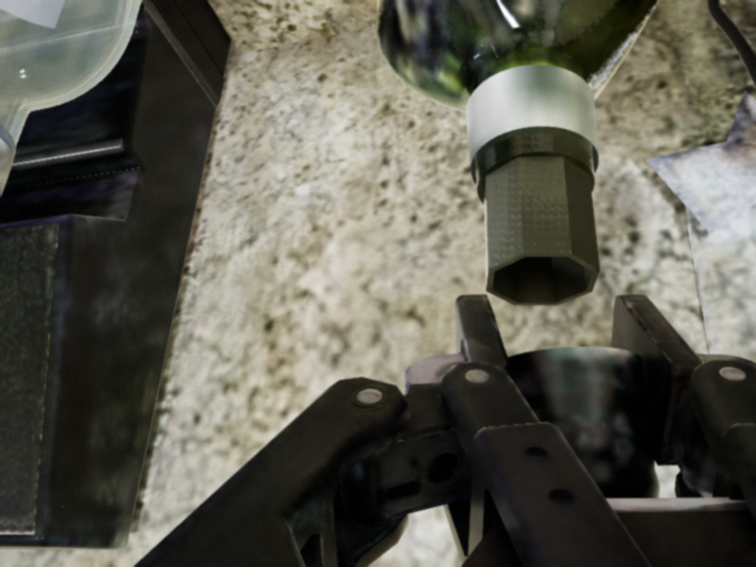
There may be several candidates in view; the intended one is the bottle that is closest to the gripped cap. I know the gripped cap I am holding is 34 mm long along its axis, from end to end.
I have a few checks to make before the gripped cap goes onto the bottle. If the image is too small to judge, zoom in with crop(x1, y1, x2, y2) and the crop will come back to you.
crop(396, 170, 756, 530)
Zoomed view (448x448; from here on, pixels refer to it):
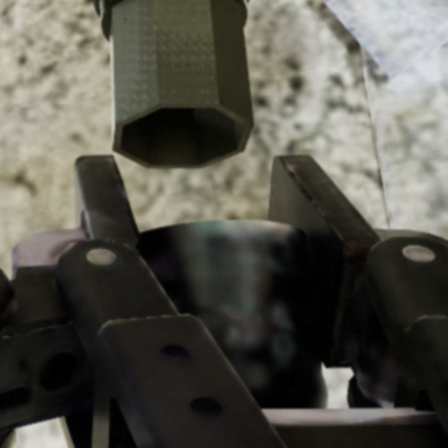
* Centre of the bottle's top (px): (181, 138)
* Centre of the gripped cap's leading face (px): (210, 244)
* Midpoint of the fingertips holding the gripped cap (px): (190, 201)
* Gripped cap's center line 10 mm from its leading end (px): (216, 303)
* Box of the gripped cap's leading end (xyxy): [118, 219, 305, 264]
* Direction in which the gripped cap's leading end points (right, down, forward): [-0.01, -0.94, 0.35]
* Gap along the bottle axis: 19.9 mm
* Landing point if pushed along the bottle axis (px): (202, 140)
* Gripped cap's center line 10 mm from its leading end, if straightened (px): (214, 300)

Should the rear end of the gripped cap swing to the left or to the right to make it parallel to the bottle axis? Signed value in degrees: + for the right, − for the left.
-1

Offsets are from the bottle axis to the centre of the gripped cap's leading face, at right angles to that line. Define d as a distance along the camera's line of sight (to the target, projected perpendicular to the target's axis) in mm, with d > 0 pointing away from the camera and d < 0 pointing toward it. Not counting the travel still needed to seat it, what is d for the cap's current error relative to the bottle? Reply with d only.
1.5

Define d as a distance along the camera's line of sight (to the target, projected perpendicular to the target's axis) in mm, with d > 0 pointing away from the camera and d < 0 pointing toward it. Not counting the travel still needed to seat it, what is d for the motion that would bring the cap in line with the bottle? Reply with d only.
-1.5

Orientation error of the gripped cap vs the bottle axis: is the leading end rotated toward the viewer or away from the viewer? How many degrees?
Toward, 9°

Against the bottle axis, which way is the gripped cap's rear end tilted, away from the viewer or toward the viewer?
Away
